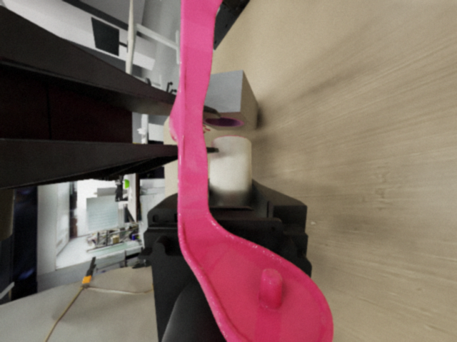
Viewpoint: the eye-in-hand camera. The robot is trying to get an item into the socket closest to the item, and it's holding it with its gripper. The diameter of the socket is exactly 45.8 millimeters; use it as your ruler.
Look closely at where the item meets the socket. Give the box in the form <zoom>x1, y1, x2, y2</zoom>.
<zoom>160, 70, 310, 220</zoom>
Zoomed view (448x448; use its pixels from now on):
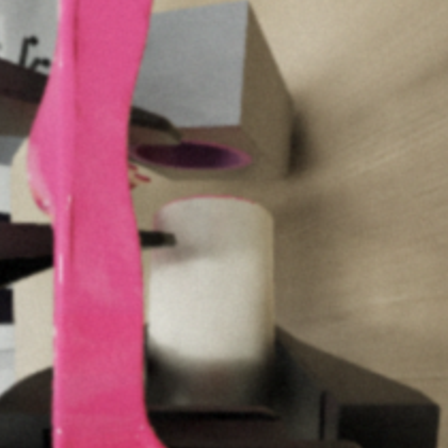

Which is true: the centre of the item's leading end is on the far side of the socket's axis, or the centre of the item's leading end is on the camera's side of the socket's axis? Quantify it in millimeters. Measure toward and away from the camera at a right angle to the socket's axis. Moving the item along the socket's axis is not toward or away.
Unclear from this view: somewhere between 45.0 mm to the camera's side and 28.0 mm to the camera's side. I'd look again from closer, or from another side.

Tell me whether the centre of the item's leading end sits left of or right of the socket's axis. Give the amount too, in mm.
11.1 mm right

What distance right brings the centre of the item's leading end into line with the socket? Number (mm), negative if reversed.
-11.1

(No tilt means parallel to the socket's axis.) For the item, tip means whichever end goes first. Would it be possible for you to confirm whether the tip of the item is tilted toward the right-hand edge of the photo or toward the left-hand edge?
It is tilted toward the left-hand edge.

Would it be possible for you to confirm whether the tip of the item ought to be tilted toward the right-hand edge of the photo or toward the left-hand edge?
It ought to be tilted toward the right-hand edge.

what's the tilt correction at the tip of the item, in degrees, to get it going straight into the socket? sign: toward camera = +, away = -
+16.8°

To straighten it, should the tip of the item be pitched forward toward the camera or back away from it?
The tip should be pitched forward toward the camera.
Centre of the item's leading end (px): (212,218)
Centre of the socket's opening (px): (188,156)
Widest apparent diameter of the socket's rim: 108 px
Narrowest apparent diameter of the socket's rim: 25 px
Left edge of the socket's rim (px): (134,153)
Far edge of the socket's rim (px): (188,168)
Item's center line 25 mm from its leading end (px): (211,285)
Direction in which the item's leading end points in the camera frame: [0.02, -0.98, 0.20]
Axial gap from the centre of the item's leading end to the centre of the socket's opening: 28.4 mm
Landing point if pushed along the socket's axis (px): (217,138)
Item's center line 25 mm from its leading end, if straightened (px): (208,286)
